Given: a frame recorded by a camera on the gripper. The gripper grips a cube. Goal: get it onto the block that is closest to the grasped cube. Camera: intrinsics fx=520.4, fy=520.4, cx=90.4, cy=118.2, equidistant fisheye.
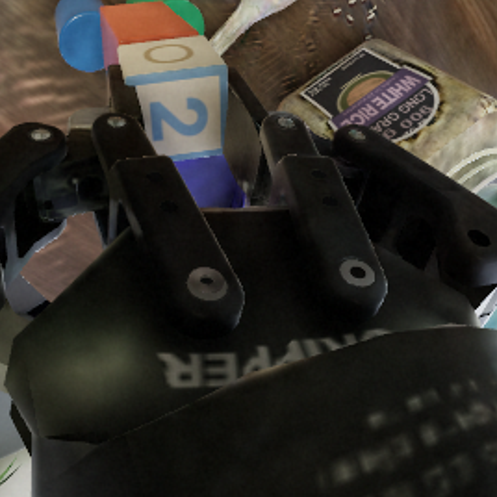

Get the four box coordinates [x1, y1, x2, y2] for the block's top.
[118, 31, 201, 117]
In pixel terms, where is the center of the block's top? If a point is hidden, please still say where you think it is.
(161, 74)
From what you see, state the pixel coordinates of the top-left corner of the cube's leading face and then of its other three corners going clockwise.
(116, 44), (204, 34), (208, 113), (126, 124)
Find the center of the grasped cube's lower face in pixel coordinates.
(164, 80)
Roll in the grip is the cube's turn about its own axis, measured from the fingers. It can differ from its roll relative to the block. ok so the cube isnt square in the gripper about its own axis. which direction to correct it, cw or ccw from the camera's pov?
cw
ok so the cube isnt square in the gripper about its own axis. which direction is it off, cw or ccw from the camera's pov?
ccw
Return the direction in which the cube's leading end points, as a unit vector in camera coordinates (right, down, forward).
[-0.02, -0.43, 0.90]
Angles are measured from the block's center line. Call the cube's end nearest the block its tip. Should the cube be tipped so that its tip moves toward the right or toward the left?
Its tip should move toward the left.
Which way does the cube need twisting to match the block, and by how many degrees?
Clockwise, 3°
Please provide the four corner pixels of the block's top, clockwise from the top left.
(118, 39), (200, 31), (201, 108), (123, 117)
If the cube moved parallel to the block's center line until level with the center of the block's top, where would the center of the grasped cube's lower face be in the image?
(161, 75)
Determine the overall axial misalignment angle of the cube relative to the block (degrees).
5
